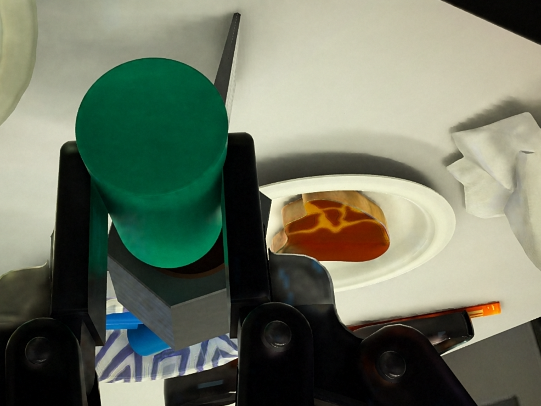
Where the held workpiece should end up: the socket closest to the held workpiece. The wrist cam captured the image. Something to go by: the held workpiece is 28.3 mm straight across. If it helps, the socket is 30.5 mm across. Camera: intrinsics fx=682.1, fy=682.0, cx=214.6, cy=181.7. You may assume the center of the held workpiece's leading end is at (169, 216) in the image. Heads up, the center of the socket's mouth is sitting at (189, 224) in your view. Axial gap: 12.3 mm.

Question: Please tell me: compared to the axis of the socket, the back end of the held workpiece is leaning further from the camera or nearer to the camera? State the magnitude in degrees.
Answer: 10.8° nearer
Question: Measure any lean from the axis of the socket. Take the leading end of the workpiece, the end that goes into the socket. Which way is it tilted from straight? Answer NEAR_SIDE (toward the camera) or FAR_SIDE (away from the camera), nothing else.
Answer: FAR_SIDE
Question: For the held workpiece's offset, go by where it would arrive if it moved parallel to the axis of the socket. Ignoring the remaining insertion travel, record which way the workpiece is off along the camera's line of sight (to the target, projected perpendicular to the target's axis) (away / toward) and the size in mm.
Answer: Toward, 3.5 mm
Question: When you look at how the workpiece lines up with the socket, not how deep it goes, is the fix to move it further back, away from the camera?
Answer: Yes
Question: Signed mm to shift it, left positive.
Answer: -5.3 mm
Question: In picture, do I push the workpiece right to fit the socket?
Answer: Yes
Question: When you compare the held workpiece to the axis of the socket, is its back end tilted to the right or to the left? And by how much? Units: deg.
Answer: 1.5° left
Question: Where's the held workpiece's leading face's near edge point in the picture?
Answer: (172, 268)
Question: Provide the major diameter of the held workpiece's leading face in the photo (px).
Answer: 106
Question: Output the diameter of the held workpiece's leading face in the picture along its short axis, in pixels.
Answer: 101
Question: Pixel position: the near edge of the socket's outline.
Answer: (192, 274)
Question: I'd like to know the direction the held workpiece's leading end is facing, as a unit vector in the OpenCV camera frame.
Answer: [-0.01, 0.33, 0.94]
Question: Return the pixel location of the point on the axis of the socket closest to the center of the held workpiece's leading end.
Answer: (188, 203)
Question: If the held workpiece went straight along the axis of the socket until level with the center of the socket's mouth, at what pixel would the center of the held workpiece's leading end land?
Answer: (171, 236)
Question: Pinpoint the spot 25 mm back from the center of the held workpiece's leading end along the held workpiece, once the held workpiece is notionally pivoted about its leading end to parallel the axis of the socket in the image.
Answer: (165, 167)
